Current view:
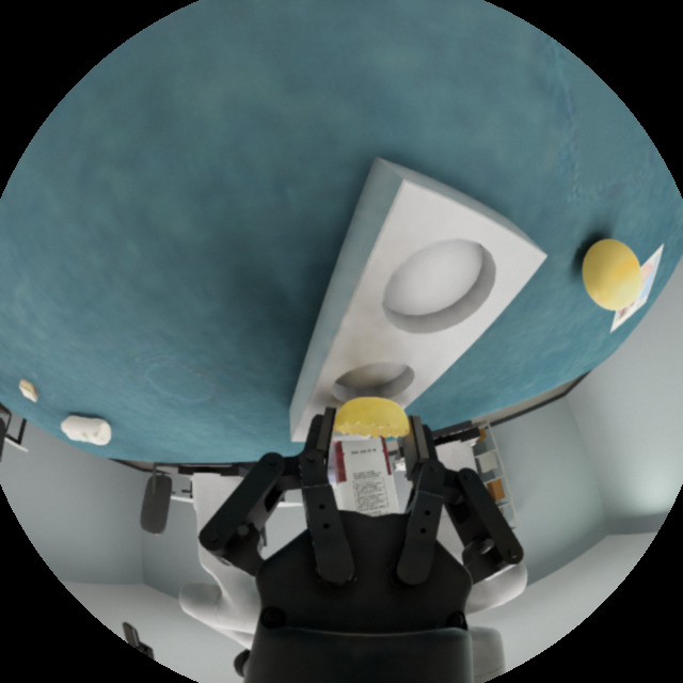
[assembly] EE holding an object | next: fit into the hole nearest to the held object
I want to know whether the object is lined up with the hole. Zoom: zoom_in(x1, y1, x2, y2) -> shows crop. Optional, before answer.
zoom_in(270, 320, 430, 480)
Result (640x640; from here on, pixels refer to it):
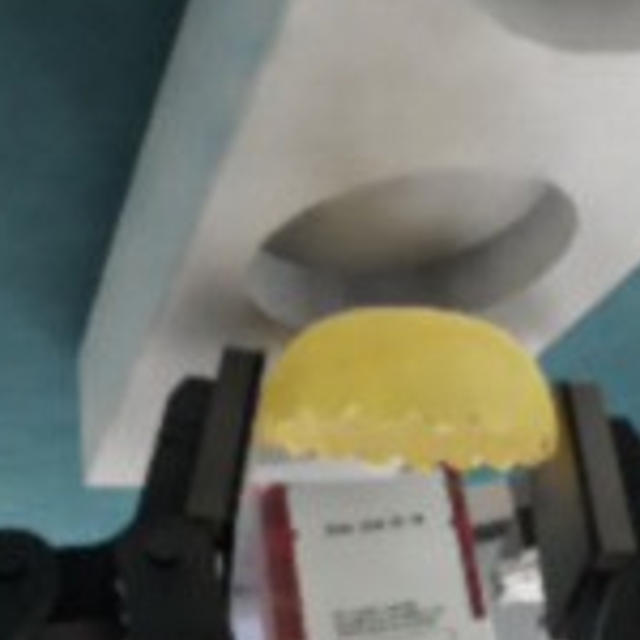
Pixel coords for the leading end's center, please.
(413, 328)
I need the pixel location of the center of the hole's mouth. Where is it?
(414, 261)
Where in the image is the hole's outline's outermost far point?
(427, 326)
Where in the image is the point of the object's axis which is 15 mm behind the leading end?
(406, 419)
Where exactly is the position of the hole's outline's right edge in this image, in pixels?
(579, 224)
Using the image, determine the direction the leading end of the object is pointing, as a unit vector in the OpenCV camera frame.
[0.11, -0.87, 0.47]
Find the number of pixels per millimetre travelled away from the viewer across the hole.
3.0
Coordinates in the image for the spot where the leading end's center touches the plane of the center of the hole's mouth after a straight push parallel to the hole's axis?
(409, 308)
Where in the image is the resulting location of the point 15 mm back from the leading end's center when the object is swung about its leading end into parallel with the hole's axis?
(431, 415)
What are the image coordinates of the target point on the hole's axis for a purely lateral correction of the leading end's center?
(419, 282)
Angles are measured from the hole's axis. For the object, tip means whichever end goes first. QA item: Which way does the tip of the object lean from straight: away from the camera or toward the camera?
The tip leans 6.7° toward the camera.
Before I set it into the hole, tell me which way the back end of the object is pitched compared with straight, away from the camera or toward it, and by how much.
Away from the camera by 6.7°
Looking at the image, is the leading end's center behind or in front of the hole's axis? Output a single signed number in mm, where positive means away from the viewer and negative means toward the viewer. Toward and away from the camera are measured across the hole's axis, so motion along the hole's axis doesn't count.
16
